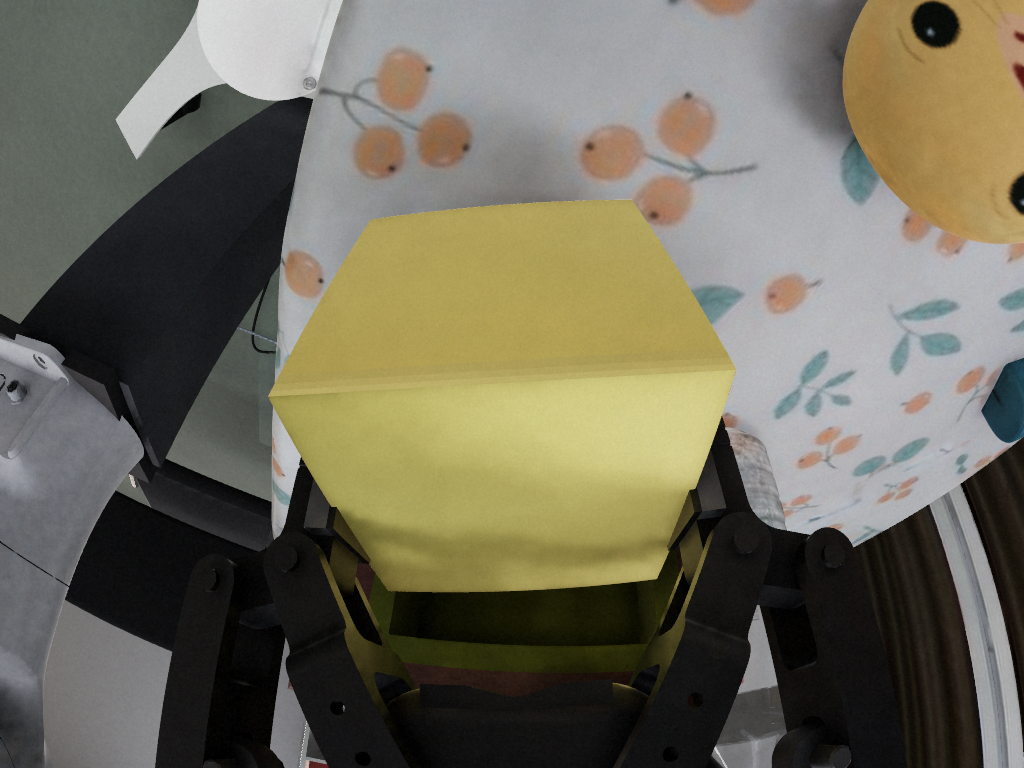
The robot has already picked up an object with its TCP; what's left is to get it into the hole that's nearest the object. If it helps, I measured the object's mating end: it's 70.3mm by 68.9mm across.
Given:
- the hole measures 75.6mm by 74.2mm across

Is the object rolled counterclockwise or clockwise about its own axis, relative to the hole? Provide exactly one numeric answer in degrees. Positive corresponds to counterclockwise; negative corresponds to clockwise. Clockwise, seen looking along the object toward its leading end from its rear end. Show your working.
Across its leading end, its midline runs from (404, 488) to (634, 475)
Matched to the hole, that would run from (405, 481) to (636, 482)
So it's rolled about 4° counterclockwise
Answer: 4
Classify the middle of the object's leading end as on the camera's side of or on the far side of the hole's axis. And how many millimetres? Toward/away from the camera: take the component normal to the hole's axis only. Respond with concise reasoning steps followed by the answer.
Leading end at (518, 484), hole at (525, 526)
Gap along the axis ≈ 10.6 mm
Pushed straight in, it lands at (520, 500)
Its miss has a component of 26.5 px away from the camera
Scale that way ≈ 2.86 px/mm
Offset = 26.5 / 2.86 = 9.3 mm
Answer: 9.3 mm to the far side
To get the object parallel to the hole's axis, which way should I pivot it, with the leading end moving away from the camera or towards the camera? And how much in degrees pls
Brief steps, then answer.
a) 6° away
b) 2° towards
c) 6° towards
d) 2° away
Leading end at (518, 484)
50 mm back along its center line: (504, 350)
If it were straight, that would be at (502, 367)
The difference has a component of 18.3 px away from the camera
At about 3.25 px/mm, that's 18.3 / 3.25 = 5.6 mm
Its rear end leans asin(5.6 / 50) = 6° that way, so its leading end points towards the camera
Answer: a
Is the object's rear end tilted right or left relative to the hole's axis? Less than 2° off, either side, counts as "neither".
neither
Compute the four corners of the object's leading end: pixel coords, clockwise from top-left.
(418, 409), (615, 397), (656, 579), (388, 591)
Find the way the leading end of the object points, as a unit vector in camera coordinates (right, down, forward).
[0.07, 0.74, 0.66]
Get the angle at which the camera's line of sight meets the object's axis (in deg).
36
